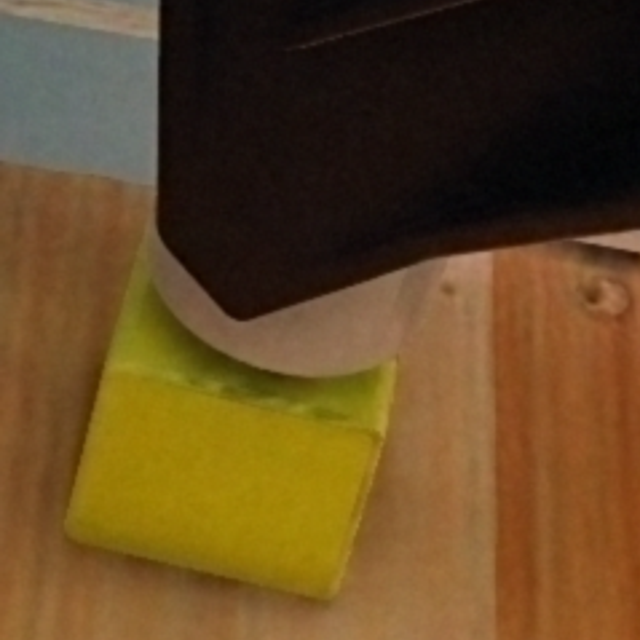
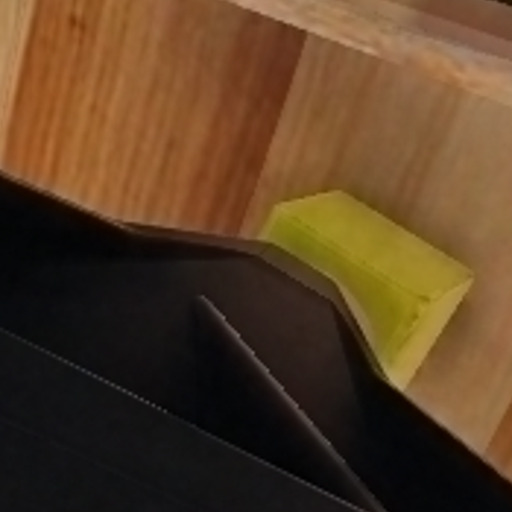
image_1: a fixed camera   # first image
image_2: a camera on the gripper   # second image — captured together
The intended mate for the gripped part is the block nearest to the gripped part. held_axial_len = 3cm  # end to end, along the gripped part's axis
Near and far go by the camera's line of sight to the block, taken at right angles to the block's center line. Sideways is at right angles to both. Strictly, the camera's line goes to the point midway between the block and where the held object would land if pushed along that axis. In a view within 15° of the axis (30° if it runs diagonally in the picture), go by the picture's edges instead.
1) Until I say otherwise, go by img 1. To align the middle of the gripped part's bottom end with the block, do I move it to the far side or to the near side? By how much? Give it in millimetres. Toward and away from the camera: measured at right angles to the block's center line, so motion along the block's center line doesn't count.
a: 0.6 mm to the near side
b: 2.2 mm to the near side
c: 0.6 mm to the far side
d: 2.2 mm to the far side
d
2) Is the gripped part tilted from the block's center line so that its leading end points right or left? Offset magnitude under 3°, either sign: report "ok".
ok
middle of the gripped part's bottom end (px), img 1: [288, 275]
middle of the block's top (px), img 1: [272, 296]
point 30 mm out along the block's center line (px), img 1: [334, 85]
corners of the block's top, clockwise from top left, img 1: [161, 169], [419, 235], [389, 430], [110, 364]
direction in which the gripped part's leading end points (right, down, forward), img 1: [-0.37, 0.65, 0.66]
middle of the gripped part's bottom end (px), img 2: [287, 353]
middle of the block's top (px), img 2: [304, 330]
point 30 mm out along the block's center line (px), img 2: [212, 380]
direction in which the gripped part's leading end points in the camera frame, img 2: [0.45, -0.27, 0.85]
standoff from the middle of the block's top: 5.8 mm
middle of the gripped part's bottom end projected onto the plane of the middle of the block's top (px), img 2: [302, 345]
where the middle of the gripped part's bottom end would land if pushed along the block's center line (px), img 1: [277, 313]
